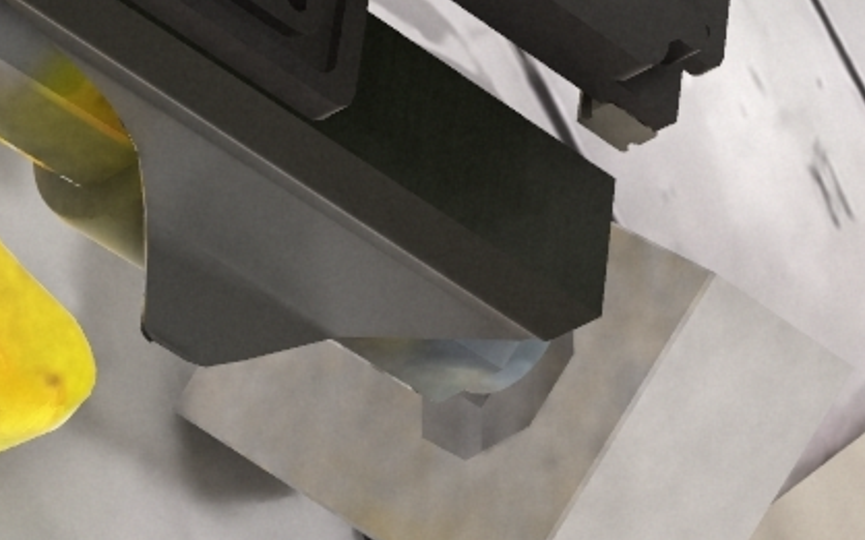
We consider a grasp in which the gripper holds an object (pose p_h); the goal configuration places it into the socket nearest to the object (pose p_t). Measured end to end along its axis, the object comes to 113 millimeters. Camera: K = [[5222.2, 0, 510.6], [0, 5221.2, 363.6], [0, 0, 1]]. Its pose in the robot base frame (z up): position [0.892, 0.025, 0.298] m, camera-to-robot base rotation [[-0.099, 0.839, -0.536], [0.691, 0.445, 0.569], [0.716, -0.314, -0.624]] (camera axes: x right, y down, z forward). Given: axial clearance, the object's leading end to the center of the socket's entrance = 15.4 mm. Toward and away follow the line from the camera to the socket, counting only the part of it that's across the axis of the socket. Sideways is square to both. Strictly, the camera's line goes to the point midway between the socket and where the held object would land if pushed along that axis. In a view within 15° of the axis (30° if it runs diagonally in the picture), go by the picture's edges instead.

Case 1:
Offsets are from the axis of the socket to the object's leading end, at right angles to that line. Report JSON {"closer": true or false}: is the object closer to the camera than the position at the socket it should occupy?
{"closer": true}

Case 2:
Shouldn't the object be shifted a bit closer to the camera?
No

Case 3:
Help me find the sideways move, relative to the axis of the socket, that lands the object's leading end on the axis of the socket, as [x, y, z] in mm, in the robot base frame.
[-9.4, 0.0, -18.5]

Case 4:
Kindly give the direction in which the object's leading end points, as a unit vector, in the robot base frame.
[-0.01, 1.00, 0.00]

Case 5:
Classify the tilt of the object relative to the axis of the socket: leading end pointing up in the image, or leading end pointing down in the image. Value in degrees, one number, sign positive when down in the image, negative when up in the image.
-0.5

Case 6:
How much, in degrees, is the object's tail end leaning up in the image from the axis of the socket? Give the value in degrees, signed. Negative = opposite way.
-0.5

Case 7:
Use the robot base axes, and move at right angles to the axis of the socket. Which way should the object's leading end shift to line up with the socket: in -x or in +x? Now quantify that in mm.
9.4 mm -x
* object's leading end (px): (507, 329)
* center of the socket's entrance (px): (496, 362)
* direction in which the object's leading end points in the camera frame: [0.69, 0.43, 0.58]
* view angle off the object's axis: 54.9°
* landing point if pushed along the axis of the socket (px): (579, 376)
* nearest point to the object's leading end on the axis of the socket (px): (425, 316)
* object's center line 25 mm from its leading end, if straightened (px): (386, 251)
